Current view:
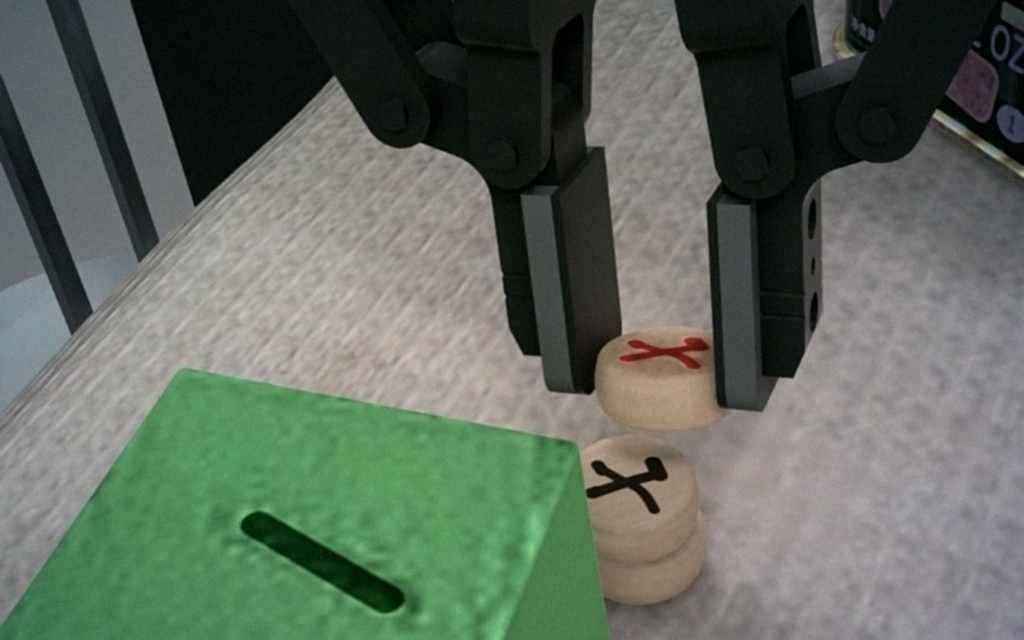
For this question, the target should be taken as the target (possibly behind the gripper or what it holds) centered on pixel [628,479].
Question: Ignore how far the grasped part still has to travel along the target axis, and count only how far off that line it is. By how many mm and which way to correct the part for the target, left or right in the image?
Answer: 8.1 mm left

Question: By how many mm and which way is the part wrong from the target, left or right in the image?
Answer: 8.1 mm right

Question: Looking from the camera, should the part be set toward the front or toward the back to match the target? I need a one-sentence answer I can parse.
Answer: It should be set toward the front.

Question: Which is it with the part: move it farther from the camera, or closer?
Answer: Move it closer to the camera, 1.6 mm.

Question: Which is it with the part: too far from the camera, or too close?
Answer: Too far from the camera, 1.6 mm.

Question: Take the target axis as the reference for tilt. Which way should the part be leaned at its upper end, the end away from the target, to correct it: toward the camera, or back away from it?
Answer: Toward the camera
